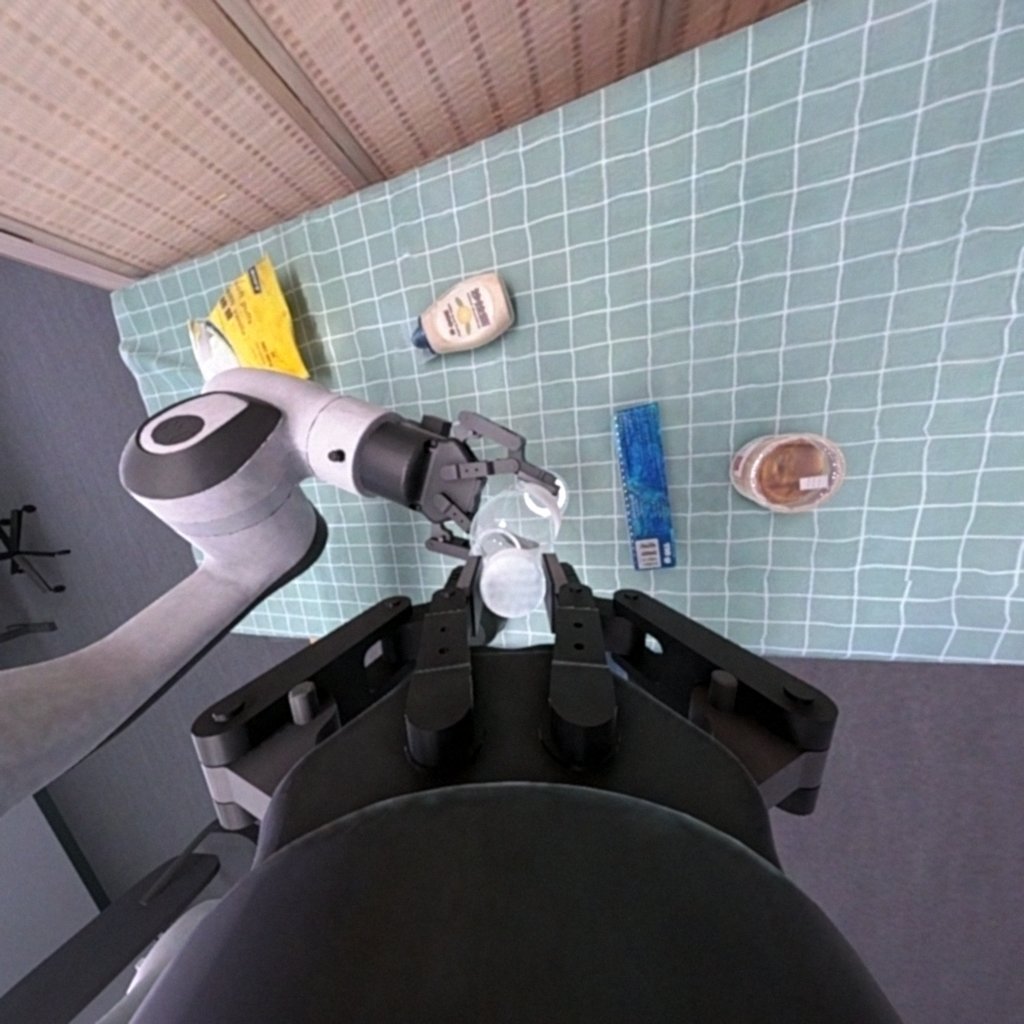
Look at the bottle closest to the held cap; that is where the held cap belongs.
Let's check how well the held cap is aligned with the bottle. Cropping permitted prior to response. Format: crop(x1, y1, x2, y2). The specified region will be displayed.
crop(400, 500, 570, 670)
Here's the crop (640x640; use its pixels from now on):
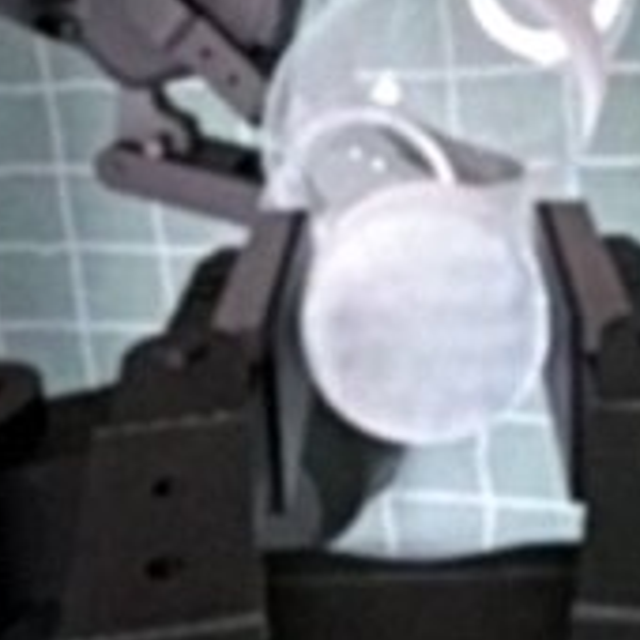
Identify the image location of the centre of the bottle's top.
[339, 230]
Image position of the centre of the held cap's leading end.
[423, 290]
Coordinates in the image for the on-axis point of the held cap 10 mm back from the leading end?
[424, 319]
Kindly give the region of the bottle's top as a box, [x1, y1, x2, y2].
[258, 148, 423, 310]
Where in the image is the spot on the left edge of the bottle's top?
[257, 222]
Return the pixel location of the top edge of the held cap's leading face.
[423, 178]
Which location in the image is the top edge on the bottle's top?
[337, 147]
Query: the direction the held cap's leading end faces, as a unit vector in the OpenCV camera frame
[-0.01, -0.15, 0.99]
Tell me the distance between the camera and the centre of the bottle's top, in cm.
18.3 cm
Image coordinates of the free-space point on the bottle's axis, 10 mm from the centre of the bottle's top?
[317, 256]
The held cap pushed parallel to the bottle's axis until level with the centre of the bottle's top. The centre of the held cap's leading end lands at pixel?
[456, 235]
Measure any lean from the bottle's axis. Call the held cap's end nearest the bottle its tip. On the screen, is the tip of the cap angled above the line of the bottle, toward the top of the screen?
No
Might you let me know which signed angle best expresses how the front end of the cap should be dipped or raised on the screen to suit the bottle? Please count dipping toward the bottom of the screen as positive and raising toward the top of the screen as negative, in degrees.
-5°
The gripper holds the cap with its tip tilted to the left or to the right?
The tip is tilted to the left.
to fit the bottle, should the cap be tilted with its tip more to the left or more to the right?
right
